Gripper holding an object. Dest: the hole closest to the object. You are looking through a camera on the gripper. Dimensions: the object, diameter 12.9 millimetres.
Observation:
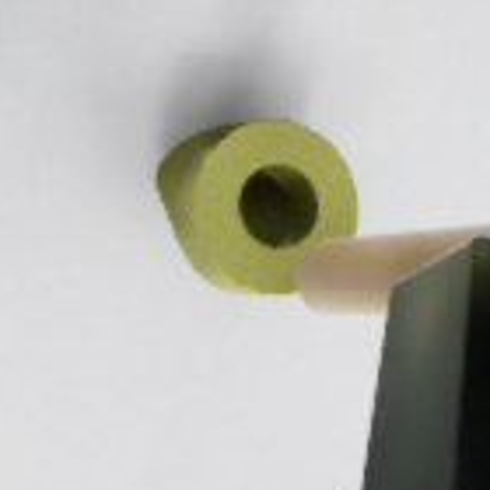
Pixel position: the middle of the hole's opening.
(279, 206)

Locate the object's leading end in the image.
(329, 277)

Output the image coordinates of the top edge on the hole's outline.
(271, 164)

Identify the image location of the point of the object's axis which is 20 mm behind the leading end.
(388, 274)

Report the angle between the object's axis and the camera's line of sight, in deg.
27.0°

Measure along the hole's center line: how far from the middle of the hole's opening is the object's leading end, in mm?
19.9 mm

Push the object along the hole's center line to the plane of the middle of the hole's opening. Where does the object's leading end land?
(291, 280)

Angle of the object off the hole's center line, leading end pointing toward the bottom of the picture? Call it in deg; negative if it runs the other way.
-1.7

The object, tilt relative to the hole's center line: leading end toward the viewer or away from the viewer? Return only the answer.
Toward

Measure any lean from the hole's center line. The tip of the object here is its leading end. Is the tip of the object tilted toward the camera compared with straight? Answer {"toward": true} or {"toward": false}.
{"toward": true}
